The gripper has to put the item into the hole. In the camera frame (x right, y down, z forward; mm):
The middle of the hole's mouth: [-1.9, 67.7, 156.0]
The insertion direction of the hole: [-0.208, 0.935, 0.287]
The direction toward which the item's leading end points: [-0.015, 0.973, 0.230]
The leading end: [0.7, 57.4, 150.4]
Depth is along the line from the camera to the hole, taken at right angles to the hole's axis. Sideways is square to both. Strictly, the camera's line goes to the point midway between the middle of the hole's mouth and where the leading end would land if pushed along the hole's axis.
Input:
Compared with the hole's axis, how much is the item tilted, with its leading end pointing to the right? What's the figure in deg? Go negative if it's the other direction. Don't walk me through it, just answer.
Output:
12

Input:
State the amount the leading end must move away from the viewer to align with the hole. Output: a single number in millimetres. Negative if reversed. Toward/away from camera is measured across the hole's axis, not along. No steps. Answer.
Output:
2

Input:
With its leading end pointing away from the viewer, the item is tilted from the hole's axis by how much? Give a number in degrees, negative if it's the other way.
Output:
-2
